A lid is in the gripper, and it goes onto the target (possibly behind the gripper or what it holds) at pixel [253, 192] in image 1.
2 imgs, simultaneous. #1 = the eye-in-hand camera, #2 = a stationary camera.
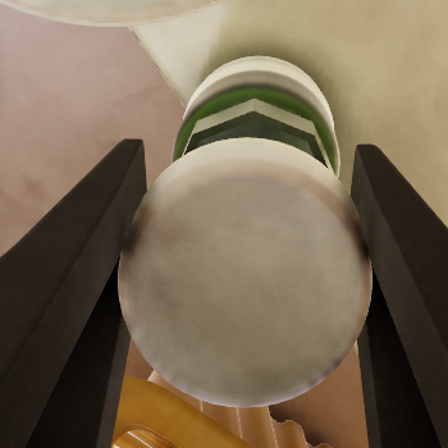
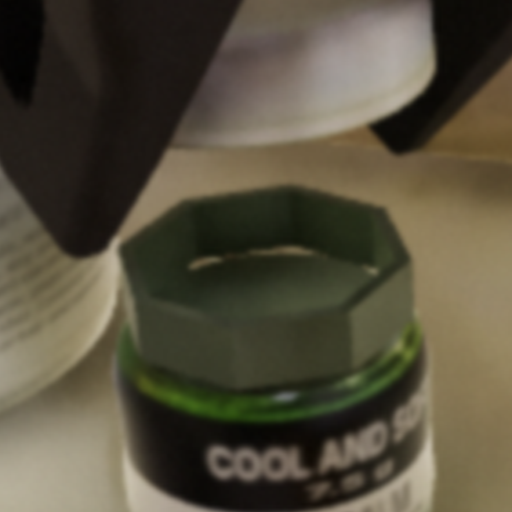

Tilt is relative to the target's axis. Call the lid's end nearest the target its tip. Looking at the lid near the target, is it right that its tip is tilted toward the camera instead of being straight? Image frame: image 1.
No

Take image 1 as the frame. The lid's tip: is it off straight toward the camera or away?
Away, by 4°.
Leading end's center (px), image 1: (247, 253)
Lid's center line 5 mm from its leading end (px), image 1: (246, 272)
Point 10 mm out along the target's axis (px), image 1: (250, 223)
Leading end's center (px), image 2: (249, 78)
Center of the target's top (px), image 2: (263, 253)
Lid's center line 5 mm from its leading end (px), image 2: (244, 24)
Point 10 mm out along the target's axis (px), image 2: (255, 154)
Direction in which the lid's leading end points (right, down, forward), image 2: [0.06, 0.85, 0.53]
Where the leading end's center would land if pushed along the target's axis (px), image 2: (263, 255)
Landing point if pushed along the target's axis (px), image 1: (252, 194)
